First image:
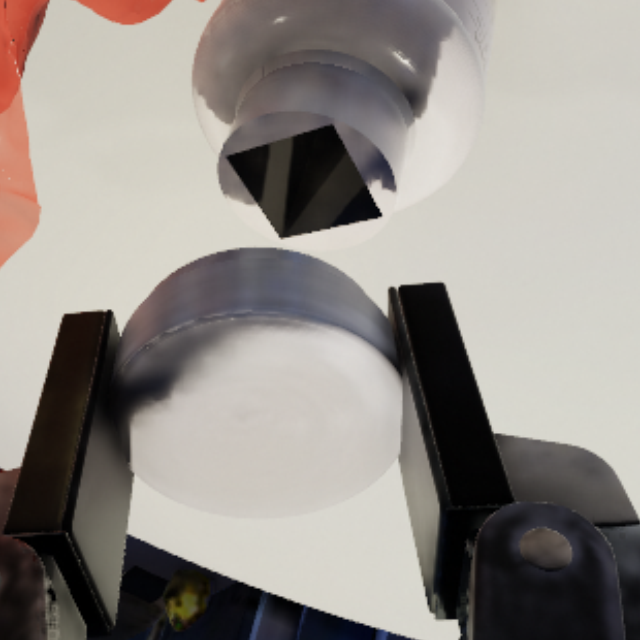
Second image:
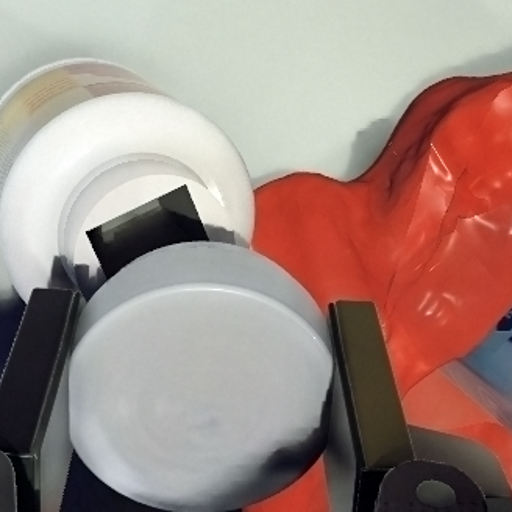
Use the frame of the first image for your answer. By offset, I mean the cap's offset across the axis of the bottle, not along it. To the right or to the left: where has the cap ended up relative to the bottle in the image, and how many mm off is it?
To the right, 0.9 mm

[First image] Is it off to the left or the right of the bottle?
right

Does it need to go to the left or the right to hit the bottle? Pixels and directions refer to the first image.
left

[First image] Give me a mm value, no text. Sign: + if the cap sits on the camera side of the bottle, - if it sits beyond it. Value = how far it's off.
2.6

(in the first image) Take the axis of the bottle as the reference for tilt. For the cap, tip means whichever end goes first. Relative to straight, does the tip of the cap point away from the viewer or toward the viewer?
away

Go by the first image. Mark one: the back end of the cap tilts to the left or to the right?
right

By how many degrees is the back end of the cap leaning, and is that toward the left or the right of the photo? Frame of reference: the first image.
12°, toward the right.
